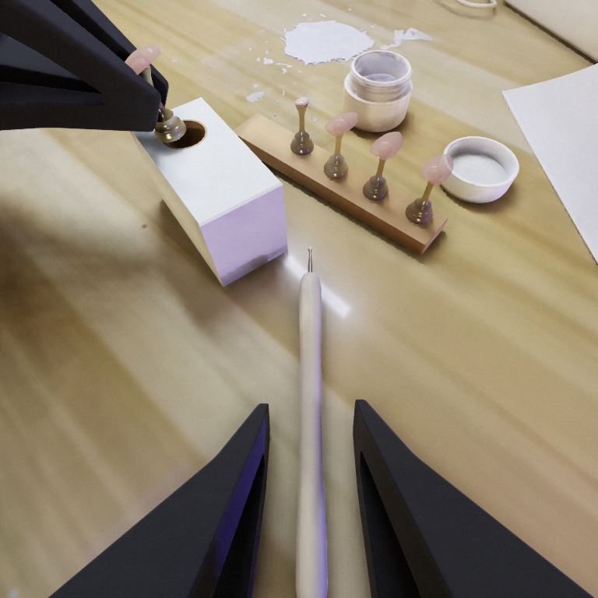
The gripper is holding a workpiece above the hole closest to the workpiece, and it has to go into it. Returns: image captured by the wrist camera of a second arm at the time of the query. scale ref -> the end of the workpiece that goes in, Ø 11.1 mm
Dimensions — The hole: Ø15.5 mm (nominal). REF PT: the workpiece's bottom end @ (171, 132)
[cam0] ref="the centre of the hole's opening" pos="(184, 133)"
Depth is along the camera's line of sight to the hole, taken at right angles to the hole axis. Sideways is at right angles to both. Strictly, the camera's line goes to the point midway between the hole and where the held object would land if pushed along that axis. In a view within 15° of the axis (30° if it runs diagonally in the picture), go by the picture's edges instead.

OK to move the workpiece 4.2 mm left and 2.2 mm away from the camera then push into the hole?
No. That move goes the wrong way. Swing the workpiece's upper end 5° right and 3° toward the camera, pivoting on its lower end. Move the workpiece 4.2 mm right and 2.2 mm away from the camera. Then slide it straight in.
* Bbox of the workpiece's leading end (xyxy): [156, 123, 186, 143]
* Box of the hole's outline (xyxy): [163, 120, 205, 147]
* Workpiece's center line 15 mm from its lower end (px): (152, 91)
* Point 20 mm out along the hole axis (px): (165, 79)
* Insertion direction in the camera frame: [0.02, 0.48, 0.88]
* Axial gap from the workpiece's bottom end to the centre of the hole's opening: 3.1 mm
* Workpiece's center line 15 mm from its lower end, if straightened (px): (156, 91)
